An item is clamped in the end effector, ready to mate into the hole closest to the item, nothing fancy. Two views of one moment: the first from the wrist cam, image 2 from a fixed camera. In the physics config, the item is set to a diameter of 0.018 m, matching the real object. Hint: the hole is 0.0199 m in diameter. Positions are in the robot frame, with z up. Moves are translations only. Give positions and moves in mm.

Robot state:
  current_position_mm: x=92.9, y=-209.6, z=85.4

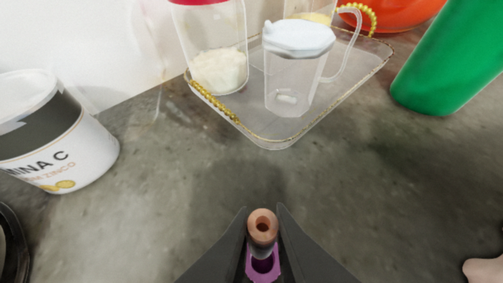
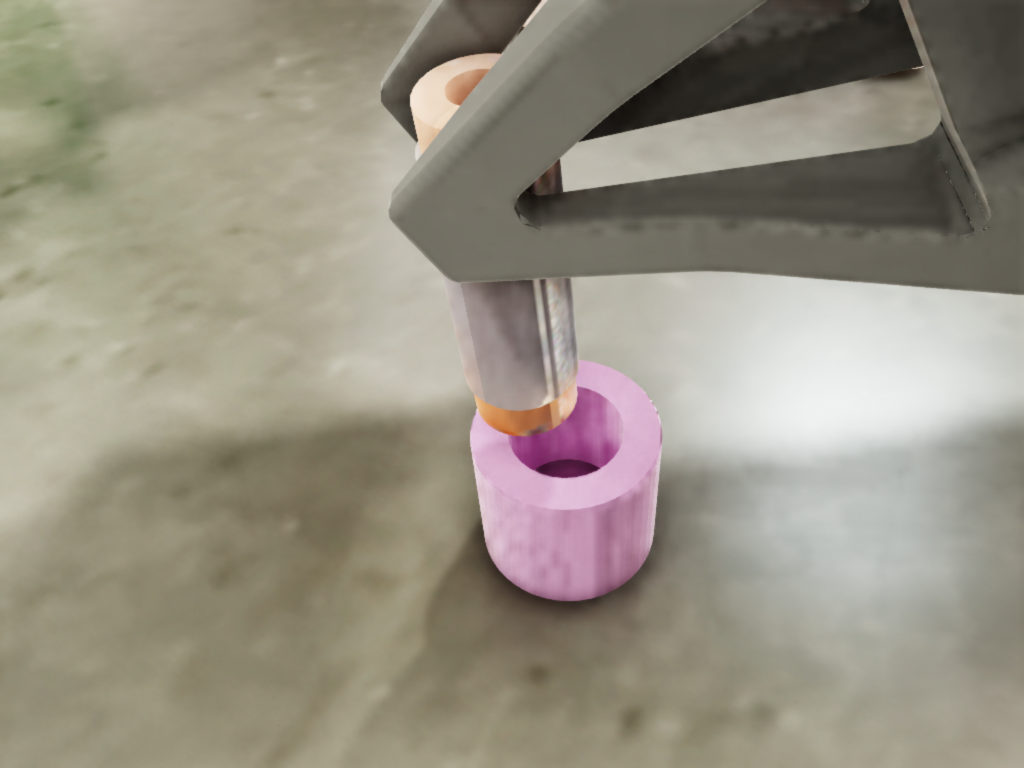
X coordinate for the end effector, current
92.9
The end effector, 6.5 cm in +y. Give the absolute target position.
x=92.9, y=-144.6, z=85.4
